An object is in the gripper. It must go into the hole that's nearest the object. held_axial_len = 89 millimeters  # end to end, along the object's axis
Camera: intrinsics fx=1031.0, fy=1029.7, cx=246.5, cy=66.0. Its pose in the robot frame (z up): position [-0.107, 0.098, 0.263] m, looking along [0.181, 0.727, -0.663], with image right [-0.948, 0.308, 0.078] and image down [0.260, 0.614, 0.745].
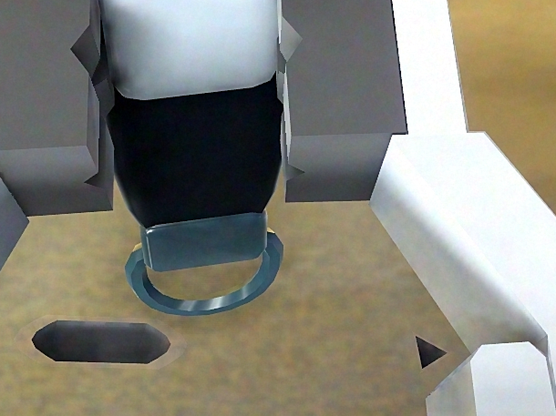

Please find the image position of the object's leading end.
(207, 309)
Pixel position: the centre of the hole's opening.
(102, 341)
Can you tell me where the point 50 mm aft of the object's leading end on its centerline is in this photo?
(194, 76)
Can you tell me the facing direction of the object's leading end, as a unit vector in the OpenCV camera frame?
[0.00, 0.66, 0.75]
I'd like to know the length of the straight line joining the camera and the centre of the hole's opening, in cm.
16.9 cm
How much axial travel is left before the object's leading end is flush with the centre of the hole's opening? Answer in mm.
22 mm
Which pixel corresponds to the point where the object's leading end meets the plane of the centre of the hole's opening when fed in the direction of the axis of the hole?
(179, 378)
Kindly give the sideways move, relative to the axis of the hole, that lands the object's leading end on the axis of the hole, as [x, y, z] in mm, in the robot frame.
[10.4, -6.3, -5.8]
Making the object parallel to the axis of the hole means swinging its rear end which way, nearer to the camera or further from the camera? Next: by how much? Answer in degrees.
Further, 4°
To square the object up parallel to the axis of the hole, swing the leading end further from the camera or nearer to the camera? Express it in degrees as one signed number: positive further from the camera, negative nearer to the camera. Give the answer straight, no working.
-4
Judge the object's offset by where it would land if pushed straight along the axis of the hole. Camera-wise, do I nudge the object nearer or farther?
farther
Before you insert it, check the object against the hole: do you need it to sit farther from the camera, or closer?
Farther
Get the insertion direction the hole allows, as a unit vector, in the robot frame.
[0.52, 0.86, 0.00]
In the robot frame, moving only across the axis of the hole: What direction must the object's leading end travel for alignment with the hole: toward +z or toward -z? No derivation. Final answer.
-z
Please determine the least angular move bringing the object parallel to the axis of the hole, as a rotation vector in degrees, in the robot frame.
[0, 0, -13]
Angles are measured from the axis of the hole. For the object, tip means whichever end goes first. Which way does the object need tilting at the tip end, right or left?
Left
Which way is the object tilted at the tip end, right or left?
Right
